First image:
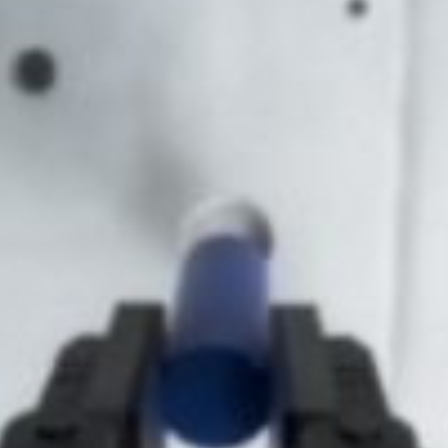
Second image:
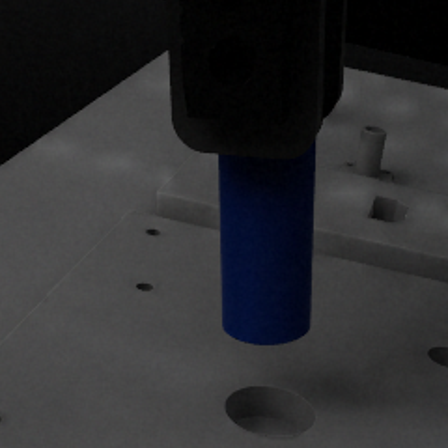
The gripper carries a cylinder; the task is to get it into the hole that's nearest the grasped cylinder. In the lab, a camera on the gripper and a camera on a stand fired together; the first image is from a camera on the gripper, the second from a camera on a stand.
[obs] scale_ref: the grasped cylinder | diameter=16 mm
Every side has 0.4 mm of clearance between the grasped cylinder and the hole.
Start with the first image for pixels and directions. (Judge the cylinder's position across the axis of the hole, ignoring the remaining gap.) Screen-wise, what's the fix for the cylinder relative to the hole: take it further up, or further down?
Take it further up on the screen.

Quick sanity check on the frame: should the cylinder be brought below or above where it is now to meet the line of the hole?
Above

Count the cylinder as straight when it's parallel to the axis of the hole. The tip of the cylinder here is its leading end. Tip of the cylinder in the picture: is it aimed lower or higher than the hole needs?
higher

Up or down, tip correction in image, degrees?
Down 8.0°

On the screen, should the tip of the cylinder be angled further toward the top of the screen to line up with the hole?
No
